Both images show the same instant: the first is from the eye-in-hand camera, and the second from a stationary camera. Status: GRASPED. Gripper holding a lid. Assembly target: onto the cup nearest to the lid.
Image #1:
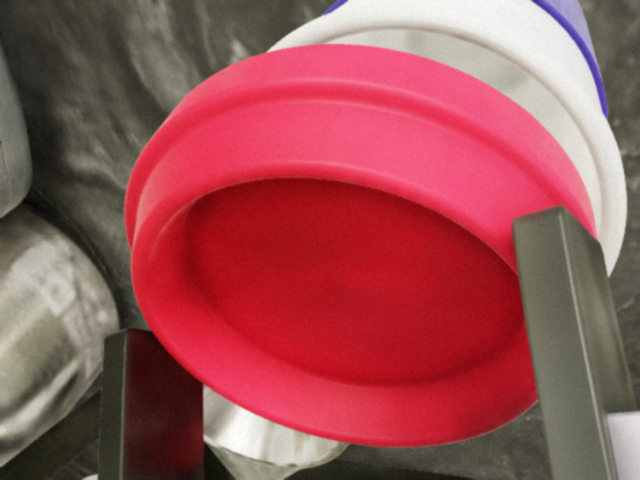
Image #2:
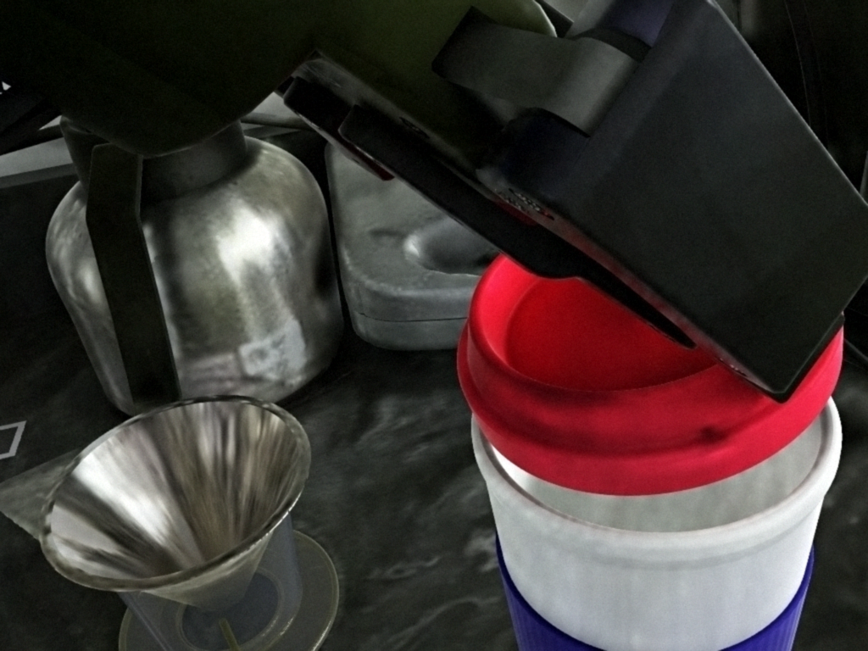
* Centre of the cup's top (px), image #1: [400, 219]
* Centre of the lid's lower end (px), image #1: [358, 246]
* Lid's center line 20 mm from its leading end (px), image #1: [337, 322]
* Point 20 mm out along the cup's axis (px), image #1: [378, 273]
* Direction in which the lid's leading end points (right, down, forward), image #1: [0.23, -0.69, 0.69]
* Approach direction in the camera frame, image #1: [0.30, -0.55, 0.78]
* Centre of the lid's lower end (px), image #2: [643, 352]
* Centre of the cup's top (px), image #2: [647, 407]
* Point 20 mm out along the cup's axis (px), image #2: [647, 342]
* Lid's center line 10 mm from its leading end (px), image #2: [636, 322]
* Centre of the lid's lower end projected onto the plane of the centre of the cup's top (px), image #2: [643, 392]
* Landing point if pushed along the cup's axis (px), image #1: [373, 214]
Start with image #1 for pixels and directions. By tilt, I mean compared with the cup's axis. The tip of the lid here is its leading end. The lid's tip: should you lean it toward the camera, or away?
away
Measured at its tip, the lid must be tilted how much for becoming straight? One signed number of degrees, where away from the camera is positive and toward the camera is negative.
+8°
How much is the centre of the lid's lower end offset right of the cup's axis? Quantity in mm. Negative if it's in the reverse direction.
-6
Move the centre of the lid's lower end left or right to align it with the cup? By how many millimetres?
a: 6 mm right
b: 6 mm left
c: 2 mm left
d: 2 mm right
a
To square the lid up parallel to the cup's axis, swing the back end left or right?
Left
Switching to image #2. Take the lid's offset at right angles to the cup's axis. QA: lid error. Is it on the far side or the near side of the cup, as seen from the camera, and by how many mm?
Far side, 6 mm
